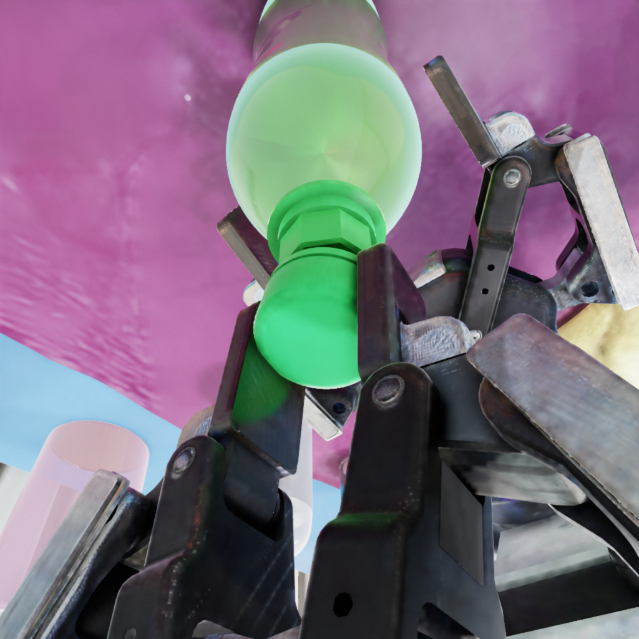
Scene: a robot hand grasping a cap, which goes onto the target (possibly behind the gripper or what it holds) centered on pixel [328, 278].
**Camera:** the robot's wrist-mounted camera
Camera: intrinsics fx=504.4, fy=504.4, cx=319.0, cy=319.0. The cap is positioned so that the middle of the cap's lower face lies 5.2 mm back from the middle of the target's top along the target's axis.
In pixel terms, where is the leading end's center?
[327, 300]
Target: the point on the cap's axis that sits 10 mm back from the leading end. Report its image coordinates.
[321, 326]
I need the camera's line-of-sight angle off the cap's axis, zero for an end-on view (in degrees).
37
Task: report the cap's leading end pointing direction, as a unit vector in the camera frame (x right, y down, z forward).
[0.15, -0.61, 0.78]
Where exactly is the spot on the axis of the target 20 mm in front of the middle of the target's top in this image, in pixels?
[330, 337]
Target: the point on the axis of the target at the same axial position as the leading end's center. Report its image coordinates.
[328, 292]
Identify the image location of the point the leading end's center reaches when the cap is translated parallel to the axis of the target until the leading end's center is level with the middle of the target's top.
[327, 286]
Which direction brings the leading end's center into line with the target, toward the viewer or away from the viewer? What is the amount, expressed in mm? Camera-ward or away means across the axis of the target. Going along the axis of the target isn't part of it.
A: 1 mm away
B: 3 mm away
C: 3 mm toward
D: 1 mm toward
C
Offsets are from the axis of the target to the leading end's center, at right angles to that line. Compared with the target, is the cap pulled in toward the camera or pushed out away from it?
Pushed out
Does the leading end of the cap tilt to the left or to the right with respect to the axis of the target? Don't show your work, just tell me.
right
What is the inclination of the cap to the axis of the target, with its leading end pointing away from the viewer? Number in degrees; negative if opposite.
6
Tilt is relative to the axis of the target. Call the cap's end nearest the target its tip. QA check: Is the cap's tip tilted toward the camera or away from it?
The tip is tilted 6° away from the camera.
